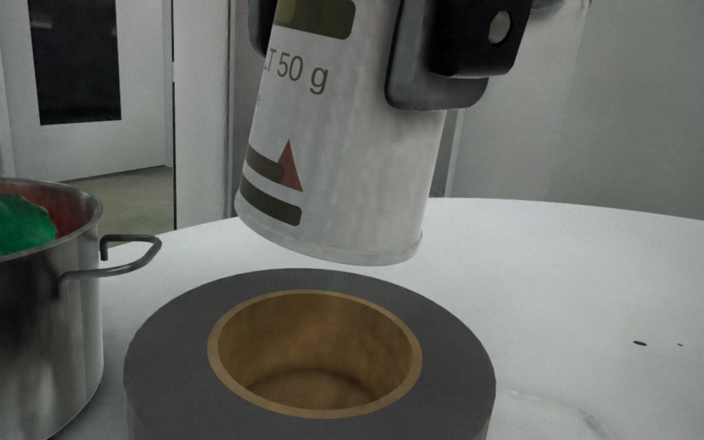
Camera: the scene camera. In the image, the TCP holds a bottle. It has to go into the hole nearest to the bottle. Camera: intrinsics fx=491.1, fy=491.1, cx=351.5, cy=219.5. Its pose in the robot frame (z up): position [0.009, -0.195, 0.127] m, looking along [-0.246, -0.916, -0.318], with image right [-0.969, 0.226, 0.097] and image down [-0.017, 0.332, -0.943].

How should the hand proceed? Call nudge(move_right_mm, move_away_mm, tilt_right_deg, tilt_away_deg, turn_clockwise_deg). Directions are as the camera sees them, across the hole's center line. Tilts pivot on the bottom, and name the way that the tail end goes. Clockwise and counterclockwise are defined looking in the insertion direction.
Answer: nudge(-0.3, -1.0, -8, 1, 0)

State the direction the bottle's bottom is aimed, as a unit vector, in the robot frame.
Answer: [0.13, -0.05, -0.99]

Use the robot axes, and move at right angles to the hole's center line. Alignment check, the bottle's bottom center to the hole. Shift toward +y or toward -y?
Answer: +y

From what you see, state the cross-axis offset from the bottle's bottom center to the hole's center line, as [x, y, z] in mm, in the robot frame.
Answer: [0.5, 0.9, 0.0]

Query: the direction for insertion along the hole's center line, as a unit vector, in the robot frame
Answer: [0.00, 0.00, -1.00]

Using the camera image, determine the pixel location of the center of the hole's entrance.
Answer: (316, 340)

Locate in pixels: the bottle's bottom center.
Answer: (328, 220)

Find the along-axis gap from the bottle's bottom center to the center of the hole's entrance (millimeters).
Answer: 32 mm

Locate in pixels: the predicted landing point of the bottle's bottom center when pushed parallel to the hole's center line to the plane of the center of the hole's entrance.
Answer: (317, 338)

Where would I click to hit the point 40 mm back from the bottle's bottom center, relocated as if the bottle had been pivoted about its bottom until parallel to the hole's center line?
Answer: (343, 39)

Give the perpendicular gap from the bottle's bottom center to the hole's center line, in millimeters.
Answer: 1 mm
